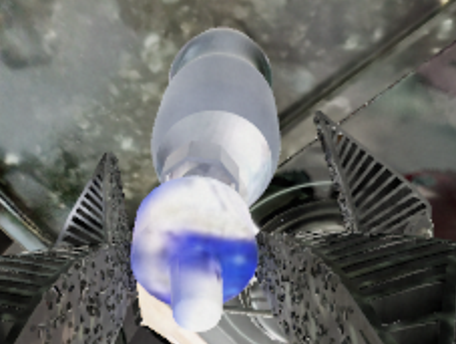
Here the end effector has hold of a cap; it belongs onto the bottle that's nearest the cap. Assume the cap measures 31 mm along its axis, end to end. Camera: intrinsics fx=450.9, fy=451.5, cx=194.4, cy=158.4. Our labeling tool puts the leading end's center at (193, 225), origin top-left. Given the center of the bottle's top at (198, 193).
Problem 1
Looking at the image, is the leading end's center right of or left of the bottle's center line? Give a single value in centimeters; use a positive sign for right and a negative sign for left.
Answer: 0.0
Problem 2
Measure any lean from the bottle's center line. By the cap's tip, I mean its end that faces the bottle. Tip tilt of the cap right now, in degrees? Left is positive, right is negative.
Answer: +6°
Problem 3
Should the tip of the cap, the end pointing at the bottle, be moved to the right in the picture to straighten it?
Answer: Yes
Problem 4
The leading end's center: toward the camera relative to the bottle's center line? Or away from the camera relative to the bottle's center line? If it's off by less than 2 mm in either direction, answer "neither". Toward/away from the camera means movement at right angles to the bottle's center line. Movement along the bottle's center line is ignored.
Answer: neither
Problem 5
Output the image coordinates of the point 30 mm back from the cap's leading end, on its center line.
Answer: (197, 311)
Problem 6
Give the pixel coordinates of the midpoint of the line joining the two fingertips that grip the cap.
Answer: (193, 236)
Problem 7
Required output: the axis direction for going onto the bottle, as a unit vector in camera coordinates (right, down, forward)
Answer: [0.07, -0.40, 0.91]
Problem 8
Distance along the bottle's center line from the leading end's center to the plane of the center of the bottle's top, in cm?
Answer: 1.7 cm
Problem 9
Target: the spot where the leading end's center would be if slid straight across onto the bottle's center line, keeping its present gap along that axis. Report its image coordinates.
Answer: (194, 225)
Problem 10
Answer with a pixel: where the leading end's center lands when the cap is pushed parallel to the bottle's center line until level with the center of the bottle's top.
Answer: (197, 194)
